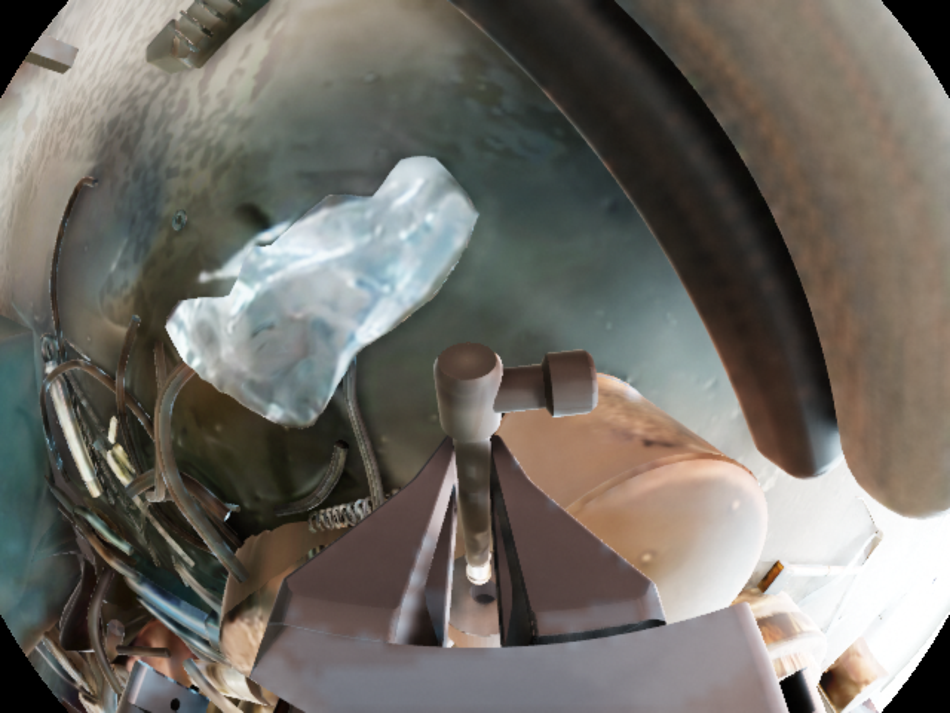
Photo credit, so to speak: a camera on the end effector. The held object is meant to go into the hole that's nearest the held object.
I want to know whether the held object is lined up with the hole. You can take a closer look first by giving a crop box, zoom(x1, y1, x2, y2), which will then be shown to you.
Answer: zoom(400, 480, 550, 630)
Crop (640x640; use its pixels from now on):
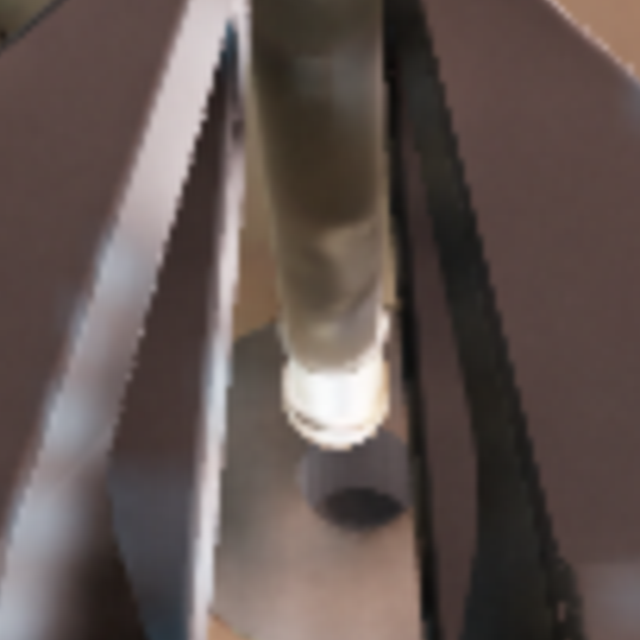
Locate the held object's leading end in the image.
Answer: [337, 403]
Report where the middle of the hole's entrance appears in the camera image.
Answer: [359, 476]
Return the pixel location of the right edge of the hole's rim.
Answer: [420, 475]
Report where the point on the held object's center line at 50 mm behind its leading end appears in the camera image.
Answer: [329, 265]
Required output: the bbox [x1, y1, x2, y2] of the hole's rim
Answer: [298, 424, 420, 530]
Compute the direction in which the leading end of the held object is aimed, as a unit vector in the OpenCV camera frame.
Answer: [0.03, 0.78, 0.63]
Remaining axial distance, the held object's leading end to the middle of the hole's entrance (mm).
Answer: 25.3 mm
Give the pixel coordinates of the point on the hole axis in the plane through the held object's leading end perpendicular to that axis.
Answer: [359, 404]
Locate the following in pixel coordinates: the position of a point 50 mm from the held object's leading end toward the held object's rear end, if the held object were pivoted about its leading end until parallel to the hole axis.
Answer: [332, 204]
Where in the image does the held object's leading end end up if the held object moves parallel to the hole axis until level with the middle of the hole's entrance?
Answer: [338, 476]
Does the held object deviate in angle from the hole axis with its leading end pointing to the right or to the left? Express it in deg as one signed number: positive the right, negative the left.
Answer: 0
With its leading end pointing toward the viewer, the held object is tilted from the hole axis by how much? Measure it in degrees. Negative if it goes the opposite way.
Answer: -9
